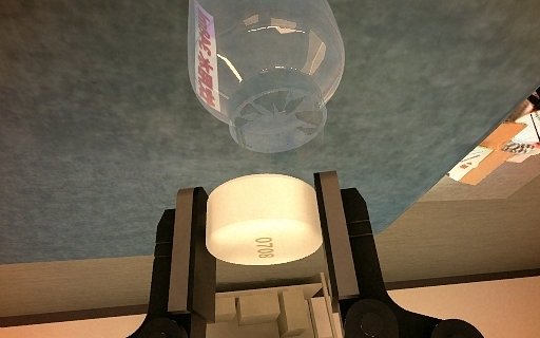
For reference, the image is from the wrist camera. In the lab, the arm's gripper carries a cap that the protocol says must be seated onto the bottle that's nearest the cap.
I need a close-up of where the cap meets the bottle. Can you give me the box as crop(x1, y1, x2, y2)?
crop(160, 50, 370, 260)
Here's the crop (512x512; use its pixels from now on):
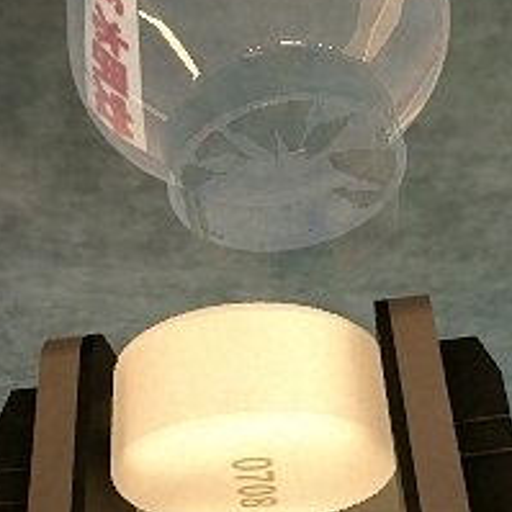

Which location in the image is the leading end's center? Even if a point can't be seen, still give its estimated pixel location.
(249, 366)

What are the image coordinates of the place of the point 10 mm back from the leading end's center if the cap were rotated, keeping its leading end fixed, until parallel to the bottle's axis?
(259, 434)

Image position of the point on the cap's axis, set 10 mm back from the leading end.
(253, 435)

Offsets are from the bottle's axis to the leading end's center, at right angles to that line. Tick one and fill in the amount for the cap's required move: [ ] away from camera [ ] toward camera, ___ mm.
Toward camera, 7.5 mm

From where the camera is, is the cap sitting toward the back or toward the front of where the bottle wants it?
back

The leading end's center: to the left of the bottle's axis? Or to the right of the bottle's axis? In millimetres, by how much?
9.7 mm left

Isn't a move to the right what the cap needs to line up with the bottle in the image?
Yes

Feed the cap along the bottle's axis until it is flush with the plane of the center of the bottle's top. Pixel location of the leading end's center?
(234, 266)

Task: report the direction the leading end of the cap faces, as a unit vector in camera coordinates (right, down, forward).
[-0.06, -0.85, 0.52]

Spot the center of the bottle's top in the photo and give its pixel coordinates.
(297, 224)

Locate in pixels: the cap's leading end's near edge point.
(232, 298)
